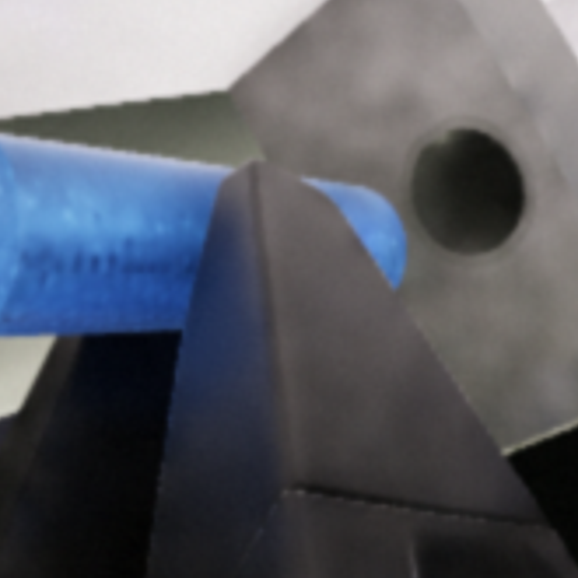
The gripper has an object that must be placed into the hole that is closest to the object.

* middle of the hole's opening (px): (465, 192)
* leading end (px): (352, 252)
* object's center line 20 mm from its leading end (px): (235, 248)
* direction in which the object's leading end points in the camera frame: [0.63, 0.09, 0.77]
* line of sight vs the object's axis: 33 deg
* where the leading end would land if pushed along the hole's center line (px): (445, 216)
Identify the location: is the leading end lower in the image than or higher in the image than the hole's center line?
lower
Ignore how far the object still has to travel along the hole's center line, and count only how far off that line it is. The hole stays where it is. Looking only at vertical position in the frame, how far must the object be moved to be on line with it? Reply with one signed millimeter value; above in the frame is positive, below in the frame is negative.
+2 mm
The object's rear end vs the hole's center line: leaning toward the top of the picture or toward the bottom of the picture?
up
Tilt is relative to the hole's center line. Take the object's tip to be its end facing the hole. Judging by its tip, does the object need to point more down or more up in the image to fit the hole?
up
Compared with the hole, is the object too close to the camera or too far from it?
Too far
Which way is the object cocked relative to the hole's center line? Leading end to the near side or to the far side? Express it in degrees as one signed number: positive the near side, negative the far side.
-5
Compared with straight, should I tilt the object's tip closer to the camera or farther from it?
Closer to the camera.
